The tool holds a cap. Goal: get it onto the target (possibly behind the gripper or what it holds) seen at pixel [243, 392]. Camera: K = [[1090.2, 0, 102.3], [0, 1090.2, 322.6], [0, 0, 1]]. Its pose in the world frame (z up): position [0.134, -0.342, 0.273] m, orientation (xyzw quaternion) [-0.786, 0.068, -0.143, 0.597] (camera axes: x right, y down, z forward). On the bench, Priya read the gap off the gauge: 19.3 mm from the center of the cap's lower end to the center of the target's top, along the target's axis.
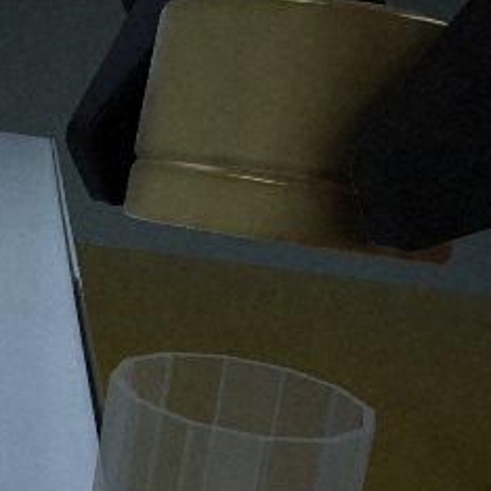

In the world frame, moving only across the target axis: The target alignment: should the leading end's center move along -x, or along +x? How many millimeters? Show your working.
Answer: Move right ≈ -1.3 mm, along [0.89, -0.45, 0.00]
Move farther from the camera ≈ 0.9 mm, along [0.45, 0.89, 0.00]
x: -1.3 × 0.89 + 0.9 × 0.45 = -0.8 mm
So: 0.8 mm -x
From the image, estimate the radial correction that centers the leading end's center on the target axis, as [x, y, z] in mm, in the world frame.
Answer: [-0.8, 1.4, 0.0]
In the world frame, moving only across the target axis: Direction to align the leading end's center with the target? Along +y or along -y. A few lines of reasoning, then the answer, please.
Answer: Move right ≈ -1.3 mm, along [0.89, -0.45, 0.00]
Move farther from the camera ≈ 0.9 mm, along [0.45, 0.89, 0.00]
y: -1.3 × -0.45 + 0.9 × 0.89 = 1.4 mm
So: +y
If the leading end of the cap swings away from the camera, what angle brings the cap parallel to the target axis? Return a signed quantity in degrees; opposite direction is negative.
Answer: 7
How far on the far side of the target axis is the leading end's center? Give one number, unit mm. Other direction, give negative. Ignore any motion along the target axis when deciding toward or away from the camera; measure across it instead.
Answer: -0.9
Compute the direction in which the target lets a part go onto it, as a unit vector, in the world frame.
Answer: [0.00, 0.00, -1.00]
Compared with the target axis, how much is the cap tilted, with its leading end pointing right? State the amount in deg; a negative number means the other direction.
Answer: 1
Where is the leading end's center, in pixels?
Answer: (283, 239)
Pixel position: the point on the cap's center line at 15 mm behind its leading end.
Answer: (305, 108)
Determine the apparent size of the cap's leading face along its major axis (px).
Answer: 331
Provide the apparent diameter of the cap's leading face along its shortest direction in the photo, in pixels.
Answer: 7
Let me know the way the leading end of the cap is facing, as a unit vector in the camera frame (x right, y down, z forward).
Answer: [-0.15, 0.98, 0.12]
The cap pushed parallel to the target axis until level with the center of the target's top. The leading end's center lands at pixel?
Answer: (253, 396)
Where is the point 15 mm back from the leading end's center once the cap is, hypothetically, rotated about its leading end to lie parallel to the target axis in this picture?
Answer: (308, 108)
